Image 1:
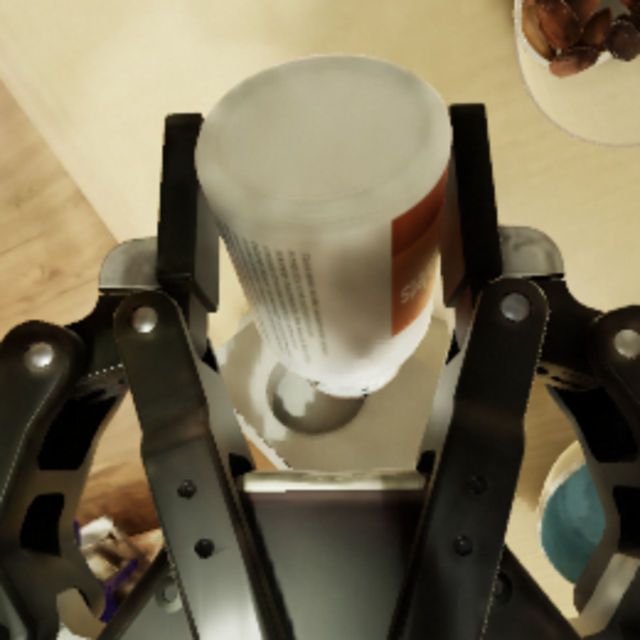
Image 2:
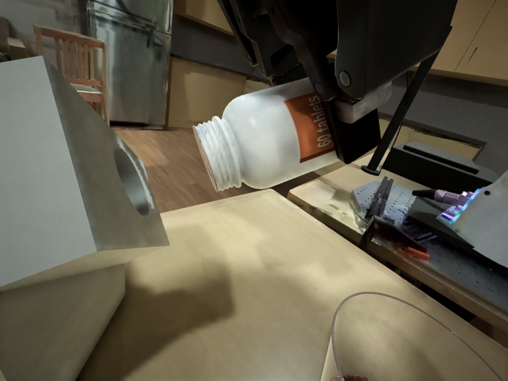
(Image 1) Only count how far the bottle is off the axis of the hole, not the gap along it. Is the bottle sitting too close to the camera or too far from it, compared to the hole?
Too close
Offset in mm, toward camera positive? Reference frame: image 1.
10.0 mm
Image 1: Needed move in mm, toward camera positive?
-10.0 mm
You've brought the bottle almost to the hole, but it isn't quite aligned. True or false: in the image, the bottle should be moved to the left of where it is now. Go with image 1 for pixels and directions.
True
